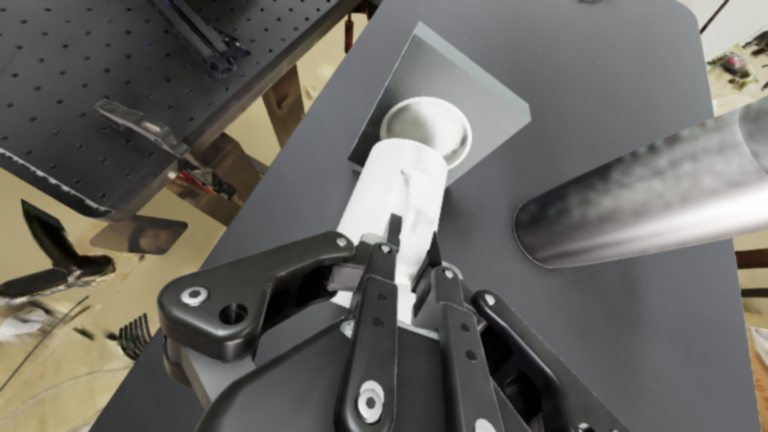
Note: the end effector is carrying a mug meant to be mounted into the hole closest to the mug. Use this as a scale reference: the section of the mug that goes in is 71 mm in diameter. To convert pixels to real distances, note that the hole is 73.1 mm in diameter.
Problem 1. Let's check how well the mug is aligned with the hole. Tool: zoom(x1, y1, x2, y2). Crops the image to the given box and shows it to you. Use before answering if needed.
zoom(330, 40, 540, 250)
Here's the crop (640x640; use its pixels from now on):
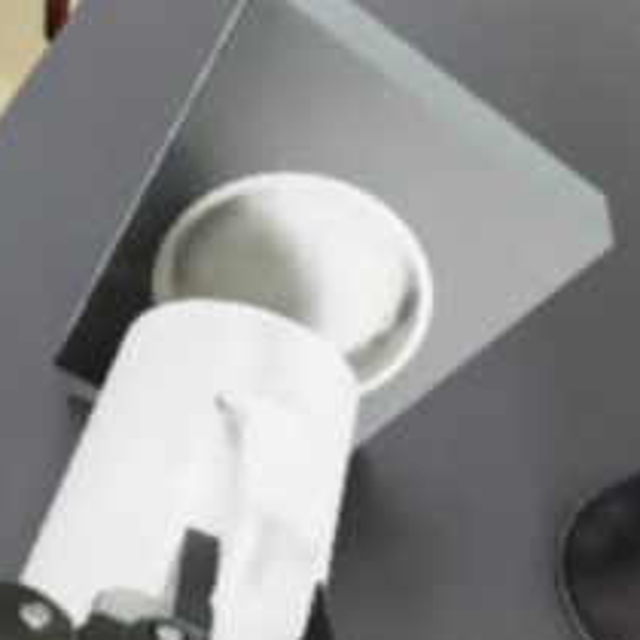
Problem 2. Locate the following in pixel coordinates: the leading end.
[241, 370]
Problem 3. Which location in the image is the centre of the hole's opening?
[286, 307]
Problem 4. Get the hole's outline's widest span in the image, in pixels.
258
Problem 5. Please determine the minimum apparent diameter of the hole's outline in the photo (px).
214
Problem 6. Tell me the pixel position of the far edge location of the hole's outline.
[262, 397]
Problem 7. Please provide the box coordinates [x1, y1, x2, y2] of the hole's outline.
[162, 185, 419, 400]
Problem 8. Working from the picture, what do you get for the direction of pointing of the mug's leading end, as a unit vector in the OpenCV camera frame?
[0.29, -0.92, 0.26]
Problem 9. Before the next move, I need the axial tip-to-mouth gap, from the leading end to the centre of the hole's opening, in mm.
15
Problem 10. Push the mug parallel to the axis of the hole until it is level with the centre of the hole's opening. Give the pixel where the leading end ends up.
[249, 338]
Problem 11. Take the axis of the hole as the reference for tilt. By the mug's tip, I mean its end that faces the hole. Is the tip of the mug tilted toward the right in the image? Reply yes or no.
yes
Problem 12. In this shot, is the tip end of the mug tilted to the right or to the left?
It's tilted to the right.
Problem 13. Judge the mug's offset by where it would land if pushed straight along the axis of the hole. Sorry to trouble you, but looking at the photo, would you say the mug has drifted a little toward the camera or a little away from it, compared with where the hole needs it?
away
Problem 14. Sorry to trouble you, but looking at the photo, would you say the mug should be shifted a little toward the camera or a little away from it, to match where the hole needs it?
toward
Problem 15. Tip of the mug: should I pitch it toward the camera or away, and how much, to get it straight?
Away, 18°
